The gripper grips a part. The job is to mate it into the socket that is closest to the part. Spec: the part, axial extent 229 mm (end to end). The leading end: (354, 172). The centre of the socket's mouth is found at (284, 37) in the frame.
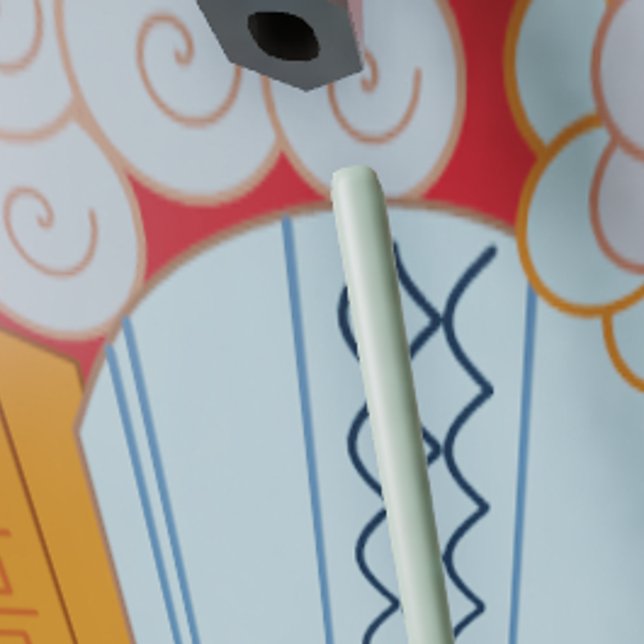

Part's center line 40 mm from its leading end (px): (413, 529)
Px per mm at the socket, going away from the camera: 6.7

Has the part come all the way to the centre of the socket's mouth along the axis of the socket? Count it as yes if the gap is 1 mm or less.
No
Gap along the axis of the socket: 11.5 mm
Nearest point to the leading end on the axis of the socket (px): (291, 166)
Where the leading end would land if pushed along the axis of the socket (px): (351, 45)
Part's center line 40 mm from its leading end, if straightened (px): (364, 532)

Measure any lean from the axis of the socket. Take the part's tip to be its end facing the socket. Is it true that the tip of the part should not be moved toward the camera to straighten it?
No

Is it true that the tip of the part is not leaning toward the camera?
Yes

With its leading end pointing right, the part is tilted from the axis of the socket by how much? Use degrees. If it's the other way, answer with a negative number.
-9

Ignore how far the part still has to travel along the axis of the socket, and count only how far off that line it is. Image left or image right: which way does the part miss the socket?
Image right

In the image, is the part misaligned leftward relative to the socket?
No
